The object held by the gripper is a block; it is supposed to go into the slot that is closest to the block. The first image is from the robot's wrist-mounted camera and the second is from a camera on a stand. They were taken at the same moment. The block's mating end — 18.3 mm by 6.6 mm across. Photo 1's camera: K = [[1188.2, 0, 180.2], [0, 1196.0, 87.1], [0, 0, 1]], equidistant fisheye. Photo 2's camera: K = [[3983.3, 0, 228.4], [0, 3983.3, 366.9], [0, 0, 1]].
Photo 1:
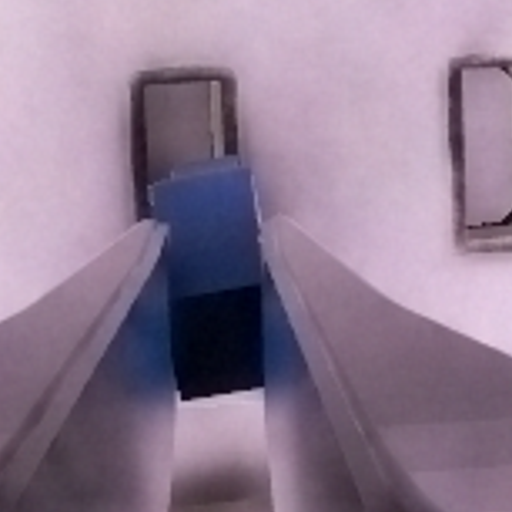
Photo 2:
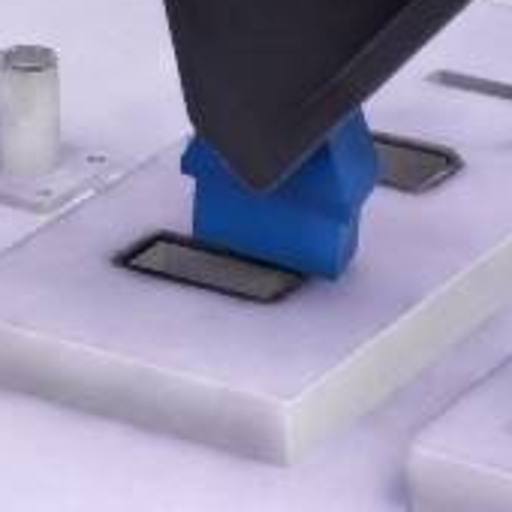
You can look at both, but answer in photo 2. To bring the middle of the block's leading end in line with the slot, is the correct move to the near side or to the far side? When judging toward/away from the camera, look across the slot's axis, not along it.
far side
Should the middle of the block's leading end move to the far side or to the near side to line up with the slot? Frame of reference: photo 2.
far side
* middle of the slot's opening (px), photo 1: (187, 176)
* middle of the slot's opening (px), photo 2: (212, 266)
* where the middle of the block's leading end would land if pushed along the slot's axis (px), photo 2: (274, 270)
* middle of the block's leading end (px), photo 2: (273, 244)
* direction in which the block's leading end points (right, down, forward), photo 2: [-0.06, 0.77, 0.64]
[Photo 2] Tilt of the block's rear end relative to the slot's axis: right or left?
right
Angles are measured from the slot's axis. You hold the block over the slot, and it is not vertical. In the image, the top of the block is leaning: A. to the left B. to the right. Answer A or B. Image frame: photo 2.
B
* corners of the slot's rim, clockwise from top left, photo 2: (120, 261), (159, 235), (305, 271), (267, 299)
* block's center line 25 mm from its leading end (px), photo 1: (222, 338)
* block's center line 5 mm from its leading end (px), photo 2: (276, 210)
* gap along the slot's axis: 3.4 mm
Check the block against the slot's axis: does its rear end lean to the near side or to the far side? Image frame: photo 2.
near side
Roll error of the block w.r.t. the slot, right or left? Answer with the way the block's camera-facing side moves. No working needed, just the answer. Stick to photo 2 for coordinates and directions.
right
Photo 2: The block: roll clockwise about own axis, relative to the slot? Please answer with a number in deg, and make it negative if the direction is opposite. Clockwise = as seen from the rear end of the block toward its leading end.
-9
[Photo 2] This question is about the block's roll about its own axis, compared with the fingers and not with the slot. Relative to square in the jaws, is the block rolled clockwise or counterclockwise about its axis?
counterclockwise
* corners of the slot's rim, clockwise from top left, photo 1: (142, 84), (221, 79), (231, 266), (153, 272)
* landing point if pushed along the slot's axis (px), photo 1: (215, 237)
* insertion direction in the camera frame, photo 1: [-0.12, -0.02, 0.99]
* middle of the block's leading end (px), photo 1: (220, 241)
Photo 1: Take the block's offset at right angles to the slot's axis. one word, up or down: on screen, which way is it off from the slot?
down
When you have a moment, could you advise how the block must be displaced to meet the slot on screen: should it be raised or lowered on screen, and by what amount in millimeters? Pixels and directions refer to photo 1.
Raised, 6.6 mm
